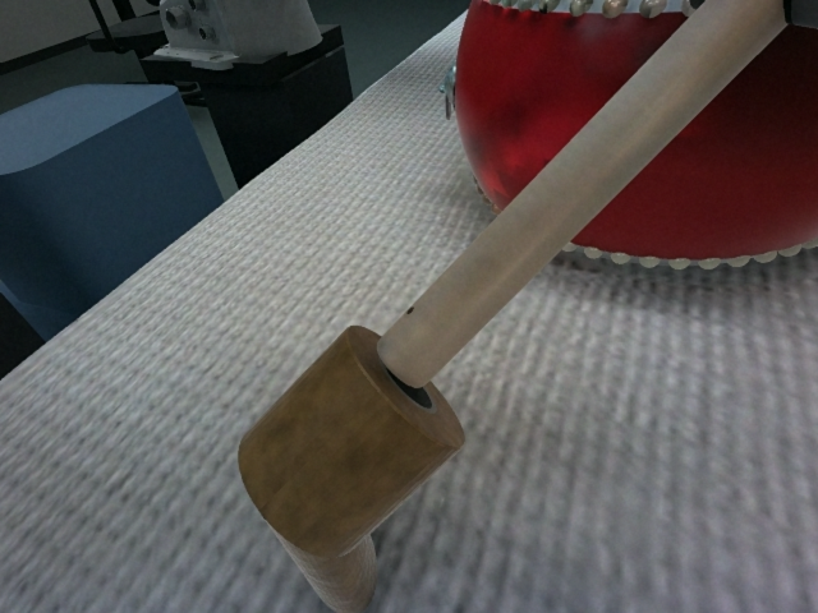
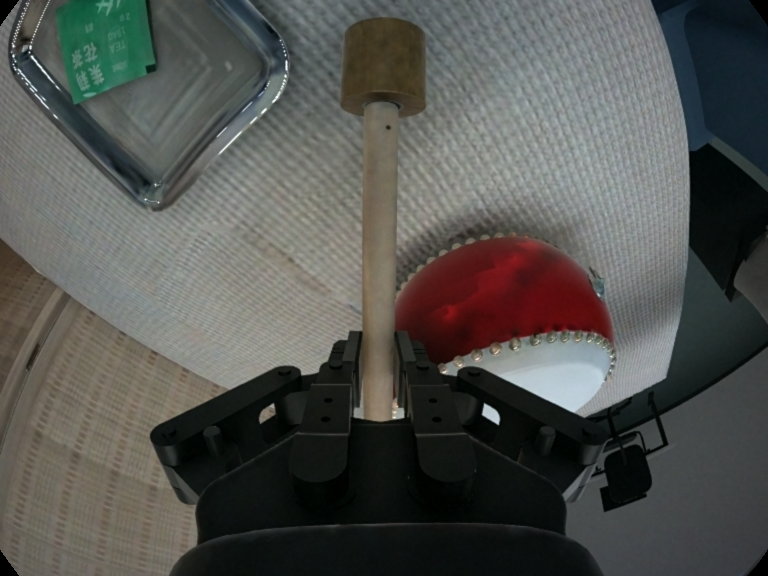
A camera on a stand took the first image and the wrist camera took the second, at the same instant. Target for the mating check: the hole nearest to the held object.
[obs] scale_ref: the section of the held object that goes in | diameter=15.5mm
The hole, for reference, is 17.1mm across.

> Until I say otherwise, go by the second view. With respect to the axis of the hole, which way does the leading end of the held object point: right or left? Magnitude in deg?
Left, 1°

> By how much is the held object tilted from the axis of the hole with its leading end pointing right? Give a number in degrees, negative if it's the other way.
-1

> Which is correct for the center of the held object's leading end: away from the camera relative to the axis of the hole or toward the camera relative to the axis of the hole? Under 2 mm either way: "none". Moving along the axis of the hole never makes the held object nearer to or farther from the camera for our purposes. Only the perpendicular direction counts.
Toward

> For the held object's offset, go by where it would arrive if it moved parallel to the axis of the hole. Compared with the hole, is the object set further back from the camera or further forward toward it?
Further forward
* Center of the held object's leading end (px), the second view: [381, 105]
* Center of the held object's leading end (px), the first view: [395, 368]
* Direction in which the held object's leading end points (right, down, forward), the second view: [0.01, -0.97, -0.23]
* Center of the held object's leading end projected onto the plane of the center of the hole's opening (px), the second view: [381, 101]
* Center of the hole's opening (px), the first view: [407, 382]
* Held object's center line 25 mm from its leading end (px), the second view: [380, 156]
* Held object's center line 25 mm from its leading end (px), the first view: [469, 293]
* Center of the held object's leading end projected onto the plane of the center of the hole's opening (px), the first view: [389, 374]
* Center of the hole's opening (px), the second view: [382, 106]
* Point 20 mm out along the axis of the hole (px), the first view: [463, 327]

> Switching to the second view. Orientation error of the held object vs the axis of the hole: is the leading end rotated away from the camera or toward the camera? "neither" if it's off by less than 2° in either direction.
neither

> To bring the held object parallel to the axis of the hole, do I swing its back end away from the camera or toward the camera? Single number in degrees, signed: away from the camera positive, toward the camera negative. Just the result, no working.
0

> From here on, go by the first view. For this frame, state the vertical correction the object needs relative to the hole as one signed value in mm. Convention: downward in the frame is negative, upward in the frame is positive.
-5 mm
